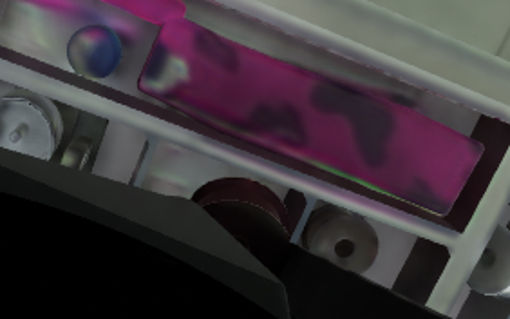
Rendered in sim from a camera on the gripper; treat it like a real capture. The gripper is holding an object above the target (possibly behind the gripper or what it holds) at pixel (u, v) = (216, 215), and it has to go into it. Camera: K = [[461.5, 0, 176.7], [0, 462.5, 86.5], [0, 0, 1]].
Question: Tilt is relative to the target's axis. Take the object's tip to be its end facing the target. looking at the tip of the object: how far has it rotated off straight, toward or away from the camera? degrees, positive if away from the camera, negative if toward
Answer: -7°
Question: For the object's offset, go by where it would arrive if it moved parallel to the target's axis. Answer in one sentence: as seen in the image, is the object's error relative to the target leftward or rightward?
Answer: Its error is rightward.
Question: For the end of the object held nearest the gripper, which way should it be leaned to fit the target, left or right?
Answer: right
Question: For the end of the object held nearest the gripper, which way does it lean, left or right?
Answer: left
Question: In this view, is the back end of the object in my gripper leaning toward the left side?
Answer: Yes
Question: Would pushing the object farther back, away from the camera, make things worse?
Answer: No
